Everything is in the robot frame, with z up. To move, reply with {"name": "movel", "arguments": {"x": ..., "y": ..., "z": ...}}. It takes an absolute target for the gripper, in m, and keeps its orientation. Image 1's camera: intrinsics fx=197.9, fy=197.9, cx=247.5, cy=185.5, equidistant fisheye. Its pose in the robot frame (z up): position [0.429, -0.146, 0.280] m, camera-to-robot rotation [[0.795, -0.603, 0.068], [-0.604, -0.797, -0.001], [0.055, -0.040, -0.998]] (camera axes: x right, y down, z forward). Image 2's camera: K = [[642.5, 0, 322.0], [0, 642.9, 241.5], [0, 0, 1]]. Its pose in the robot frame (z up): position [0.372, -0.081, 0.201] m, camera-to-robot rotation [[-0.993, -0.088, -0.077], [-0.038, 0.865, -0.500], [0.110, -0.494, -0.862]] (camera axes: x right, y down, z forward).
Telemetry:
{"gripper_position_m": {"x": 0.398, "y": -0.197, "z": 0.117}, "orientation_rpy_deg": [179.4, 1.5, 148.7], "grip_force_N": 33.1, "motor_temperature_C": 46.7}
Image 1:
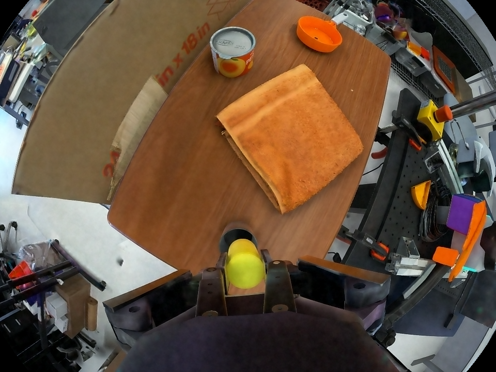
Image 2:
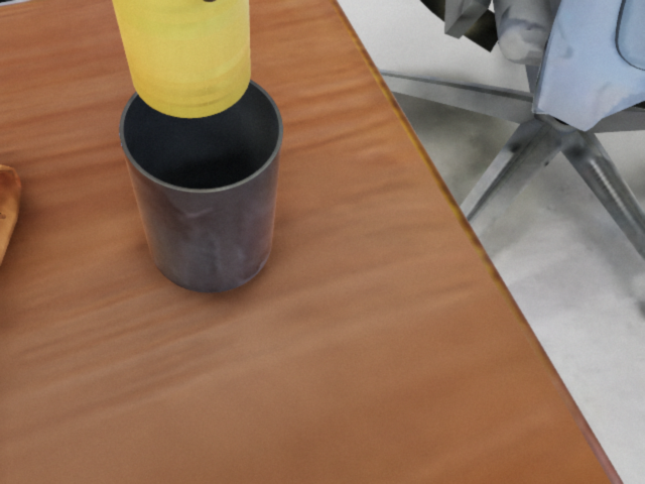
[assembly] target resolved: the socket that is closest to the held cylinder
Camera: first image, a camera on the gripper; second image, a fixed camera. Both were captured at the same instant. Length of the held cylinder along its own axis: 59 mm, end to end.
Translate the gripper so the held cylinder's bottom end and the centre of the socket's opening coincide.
{"name": "movel", "arguments": {"x": 0.396, "y": -0.193, "z": 0.102}}

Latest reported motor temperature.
46.7 C

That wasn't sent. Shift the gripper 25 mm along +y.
{"name": "movel", "arguments": {"x": 0.398, "y": -0.172, "z": 0.117}}
